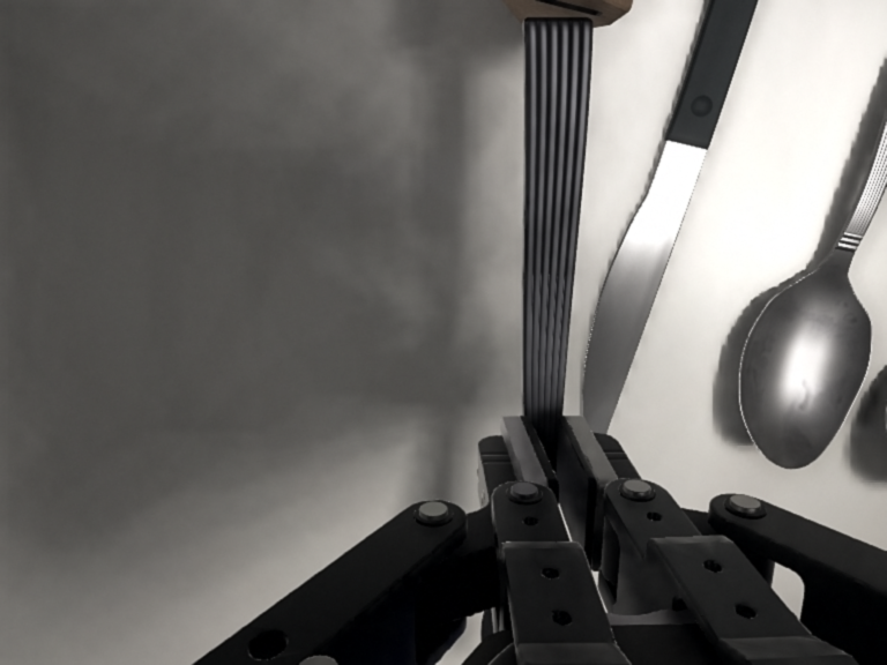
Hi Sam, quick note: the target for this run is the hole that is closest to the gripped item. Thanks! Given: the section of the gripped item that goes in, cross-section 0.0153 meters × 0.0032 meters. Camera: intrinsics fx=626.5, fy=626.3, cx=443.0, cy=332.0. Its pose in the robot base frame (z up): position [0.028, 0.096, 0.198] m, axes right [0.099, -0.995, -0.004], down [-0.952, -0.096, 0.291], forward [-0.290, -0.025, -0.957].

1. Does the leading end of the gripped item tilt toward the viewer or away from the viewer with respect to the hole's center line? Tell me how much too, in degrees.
0°
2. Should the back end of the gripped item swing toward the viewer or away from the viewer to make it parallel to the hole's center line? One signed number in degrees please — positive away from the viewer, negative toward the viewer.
0
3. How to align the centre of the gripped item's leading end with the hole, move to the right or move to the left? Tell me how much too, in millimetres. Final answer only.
Left, 0.1 mm
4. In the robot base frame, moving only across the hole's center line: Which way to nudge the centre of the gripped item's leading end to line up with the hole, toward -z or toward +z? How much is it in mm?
-z, 0.4 mm
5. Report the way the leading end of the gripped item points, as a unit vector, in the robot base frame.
[0.99, 0.10, -0.03]
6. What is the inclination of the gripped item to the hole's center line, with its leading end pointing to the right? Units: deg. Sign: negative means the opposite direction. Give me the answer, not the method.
-13
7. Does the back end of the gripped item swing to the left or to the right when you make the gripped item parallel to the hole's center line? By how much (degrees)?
Left, 13°
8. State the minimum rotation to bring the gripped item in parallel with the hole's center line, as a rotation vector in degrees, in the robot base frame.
[0, -2, -13]
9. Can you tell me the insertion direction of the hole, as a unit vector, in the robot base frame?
[0.99, -0.12, 0.00]
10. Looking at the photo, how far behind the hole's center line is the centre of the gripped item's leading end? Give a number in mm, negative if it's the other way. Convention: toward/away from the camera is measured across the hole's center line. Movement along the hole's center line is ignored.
-0.4
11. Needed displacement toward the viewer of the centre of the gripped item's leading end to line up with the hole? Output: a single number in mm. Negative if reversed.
-0.4
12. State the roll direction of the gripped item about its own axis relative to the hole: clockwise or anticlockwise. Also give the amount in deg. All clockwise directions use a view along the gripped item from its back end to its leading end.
Clockwise, 2°
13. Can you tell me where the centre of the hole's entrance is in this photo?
(560, 4)
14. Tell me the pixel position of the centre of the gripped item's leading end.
(558, 16)
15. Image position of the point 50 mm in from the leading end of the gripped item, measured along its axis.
(548, 246)
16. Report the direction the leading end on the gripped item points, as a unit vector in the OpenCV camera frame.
[0.00, -0.96, -0.26]
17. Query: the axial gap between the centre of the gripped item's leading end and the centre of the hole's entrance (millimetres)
2.6 mm
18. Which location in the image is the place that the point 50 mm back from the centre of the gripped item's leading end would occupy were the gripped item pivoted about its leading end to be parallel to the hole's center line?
(501, 240)
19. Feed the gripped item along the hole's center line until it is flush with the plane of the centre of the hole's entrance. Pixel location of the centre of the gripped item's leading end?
(561, 4)
